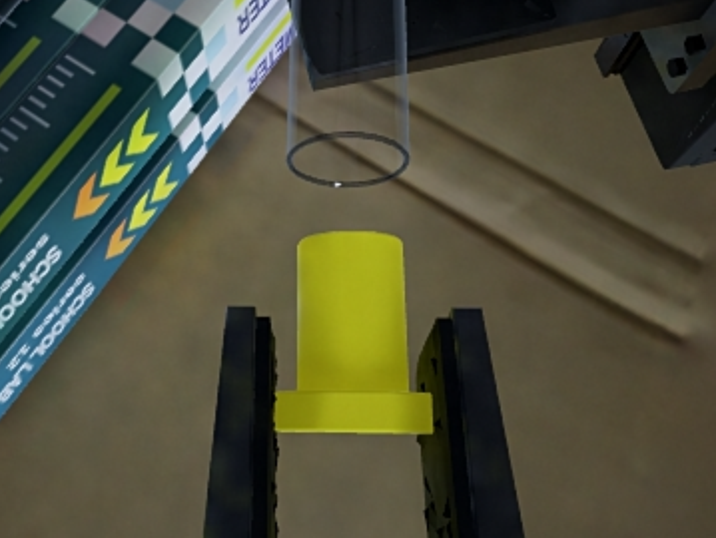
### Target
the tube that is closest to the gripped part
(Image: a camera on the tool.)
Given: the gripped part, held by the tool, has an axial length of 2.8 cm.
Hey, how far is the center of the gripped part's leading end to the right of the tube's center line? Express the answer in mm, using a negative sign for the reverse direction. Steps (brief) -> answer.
Leading end at (349, 242), tube at (347, 163)
Gap along the axis ≈ 10.9 mm
Pushed straight in, it lands at (349, 177)
Its miss has a component of 2.3 px to the right
Scale that way ≈ 6.43 px/mm
Offset = 2.3 / 6.43 = 0.4 mm
So: 0.4

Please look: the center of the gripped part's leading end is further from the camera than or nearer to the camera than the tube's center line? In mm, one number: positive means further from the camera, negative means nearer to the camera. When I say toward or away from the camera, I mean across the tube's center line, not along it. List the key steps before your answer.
Leading end at (349, 242), tube at (347, 163)
Gap along the axis ≈ 10.9 mm
Pushed straight in, it lands at (349, 177)
Its miss has a component of 14.2 px further from the camera
Scale that way ≈ 2.67 px/mm
Offset = 14.2 / 2.67 = 5.3 mm
So: 5.3

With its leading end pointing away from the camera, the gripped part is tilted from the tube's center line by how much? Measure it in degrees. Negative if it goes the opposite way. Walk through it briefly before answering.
If it were straight, the gripped part would be seen about 70° from end-on
It's seen about 77° from end-on
Its back end leans 77 - 70 = 7° further from the camera, so its leading end points nearer to the camera
So: -7

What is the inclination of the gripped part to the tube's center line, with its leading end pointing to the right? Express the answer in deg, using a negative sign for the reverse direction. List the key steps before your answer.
Leading end at (349, 242)
20 mm back along its center line: (352, 373)
If it were straight, that would be at (349, 371)
The difference has a component of 2.7 px to the right
At about 6.85 px/mm, that's 2.7 / 6.85 = 0.4 mm
Its back end leans asin(0.4 / 20) = 1° that way, so its leading end points to the left
So: -1
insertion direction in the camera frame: [0.05, -0.93, 0.37]
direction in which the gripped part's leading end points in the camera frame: [0.01, -0.97, 0.26]
